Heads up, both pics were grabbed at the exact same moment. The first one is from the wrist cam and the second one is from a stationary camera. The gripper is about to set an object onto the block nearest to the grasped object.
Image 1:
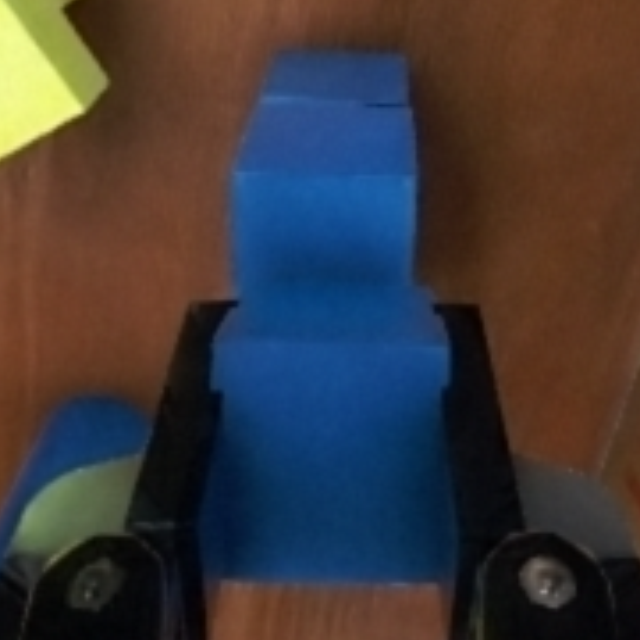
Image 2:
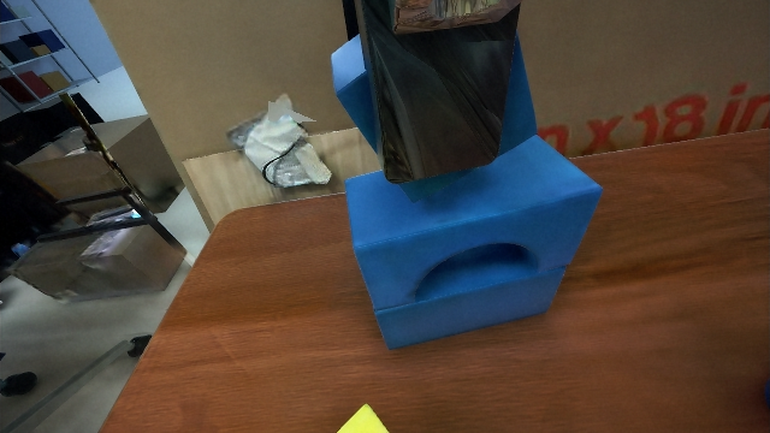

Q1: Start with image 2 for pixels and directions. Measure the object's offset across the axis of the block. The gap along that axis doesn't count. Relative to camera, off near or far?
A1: Far
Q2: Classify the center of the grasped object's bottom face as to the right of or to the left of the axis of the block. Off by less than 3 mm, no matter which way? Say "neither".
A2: neither
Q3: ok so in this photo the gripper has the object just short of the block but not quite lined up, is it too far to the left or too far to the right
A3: too far to the left
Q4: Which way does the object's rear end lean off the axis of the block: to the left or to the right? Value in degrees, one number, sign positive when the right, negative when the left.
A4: -20
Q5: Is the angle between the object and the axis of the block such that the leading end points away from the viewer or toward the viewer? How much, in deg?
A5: 6° away
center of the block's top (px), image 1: (321, 337)
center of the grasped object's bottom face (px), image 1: (336, 378)
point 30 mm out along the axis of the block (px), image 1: (305, 481)
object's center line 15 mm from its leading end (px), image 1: (333, 417)
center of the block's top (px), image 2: (457, 182)
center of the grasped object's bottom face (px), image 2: (450, 141)
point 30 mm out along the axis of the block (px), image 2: (458, 59)
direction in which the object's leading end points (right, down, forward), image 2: [0.50, 0.60, 0.62]
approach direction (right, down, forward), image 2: [0.16, 0.72, 0.68]
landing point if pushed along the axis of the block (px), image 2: (451, 176)
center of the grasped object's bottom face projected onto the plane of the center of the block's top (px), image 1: (339, 334)
